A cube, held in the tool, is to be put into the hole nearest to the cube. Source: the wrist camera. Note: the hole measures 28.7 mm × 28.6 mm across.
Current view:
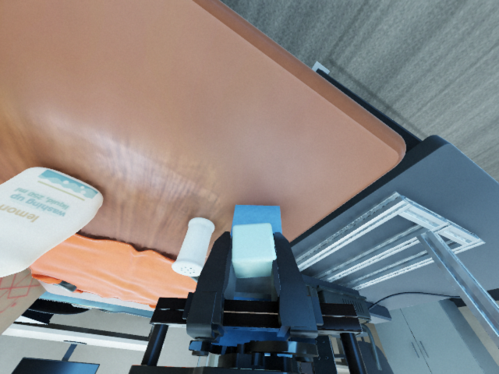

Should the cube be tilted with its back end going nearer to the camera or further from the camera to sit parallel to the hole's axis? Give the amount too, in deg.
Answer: Further, 1 deg
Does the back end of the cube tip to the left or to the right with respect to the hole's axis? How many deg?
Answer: Left, 1 deg
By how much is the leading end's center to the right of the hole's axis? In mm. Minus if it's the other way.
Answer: -1
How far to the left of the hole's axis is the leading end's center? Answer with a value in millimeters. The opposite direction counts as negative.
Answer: 1
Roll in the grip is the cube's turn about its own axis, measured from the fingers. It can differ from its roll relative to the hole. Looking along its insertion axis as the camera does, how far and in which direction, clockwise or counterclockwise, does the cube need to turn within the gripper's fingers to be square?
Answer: It needs to turn 5° clockwise in the fingers.
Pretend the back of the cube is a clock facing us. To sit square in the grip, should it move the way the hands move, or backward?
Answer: It should move the way the hands move, 5°.
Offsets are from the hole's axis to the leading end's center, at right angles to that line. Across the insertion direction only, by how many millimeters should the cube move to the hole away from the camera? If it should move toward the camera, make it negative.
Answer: -5 mm
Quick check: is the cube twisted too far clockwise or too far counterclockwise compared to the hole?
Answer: counterclockwise
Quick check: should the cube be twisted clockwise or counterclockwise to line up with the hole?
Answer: clockwise
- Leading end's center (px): [254, 258]
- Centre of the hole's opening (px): [255, 270]
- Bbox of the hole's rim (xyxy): [231, 250, 276, 294]
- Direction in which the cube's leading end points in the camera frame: [0.04, 0.73, 0.68]
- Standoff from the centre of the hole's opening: 8 mm
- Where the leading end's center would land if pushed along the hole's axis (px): [254, 263]
